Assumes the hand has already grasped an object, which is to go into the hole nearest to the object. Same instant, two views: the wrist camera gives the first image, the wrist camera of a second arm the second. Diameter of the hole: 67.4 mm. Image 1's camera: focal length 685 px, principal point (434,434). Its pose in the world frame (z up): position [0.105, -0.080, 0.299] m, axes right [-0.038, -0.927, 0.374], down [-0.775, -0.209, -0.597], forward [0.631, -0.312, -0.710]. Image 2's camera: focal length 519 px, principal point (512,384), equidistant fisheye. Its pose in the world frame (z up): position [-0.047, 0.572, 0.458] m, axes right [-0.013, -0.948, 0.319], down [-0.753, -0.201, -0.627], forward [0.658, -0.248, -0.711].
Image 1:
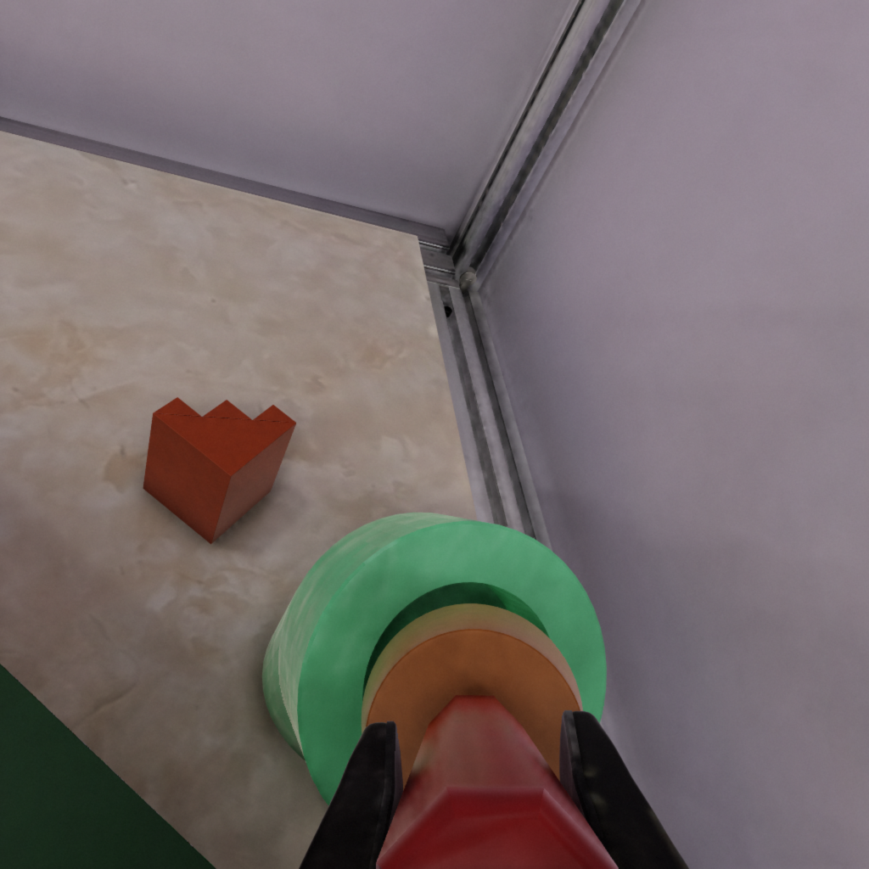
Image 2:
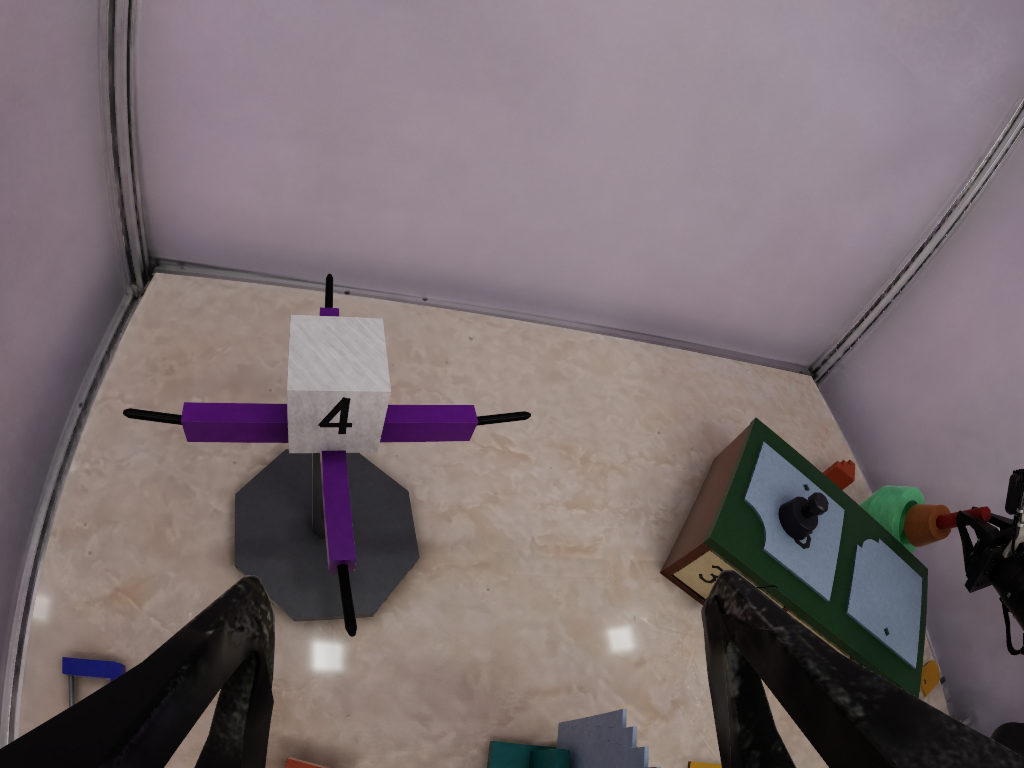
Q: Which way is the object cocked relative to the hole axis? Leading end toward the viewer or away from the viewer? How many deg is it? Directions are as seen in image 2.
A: 23.7° away
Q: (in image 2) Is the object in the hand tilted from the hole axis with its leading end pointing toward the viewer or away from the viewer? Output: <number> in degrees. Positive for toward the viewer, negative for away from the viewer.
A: -23.7
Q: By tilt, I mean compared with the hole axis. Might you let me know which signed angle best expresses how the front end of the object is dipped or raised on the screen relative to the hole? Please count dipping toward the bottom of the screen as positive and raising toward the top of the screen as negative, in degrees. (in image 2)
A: +8.6°
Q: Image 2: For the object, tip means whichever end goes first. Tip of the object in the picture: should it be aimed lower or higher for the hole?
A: higher
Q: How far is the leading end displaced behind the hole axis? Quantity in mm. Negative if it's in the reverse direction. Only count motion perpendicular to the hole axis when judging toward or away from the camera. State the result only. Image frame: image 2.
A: -6.4
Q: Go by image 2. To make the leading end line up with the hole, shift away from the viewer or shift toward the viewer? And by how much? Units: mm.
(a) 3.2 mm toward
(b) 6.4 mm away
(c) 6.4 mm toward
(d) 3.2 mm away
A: b
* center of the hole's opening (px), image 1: (464,687)
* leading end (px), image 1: (471,717)
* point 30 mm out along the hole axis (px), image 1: (504,719)
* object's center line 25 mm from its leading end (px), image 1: (473,728)
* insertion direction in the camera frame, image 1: [-0.33, 0.05, 0.94]
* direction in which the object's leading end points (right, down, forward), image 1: [0.04, 0.28, 0.96]
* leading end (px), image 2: (919,525)
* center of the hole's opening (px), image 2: (910,522)
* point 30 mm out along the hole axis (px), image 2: (926,524)
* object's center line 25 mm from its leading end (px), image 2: (929,523)
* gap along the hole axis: 22.6 mm
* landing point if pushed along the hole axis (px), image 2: (907,524)
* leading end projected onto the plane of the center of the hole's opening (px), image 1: (444,693)
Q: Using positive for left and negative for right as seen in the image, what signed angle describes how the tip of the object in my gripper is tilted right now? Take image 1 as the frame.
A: -20.8°
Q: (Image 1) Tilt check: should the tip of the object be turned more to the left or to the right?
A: left
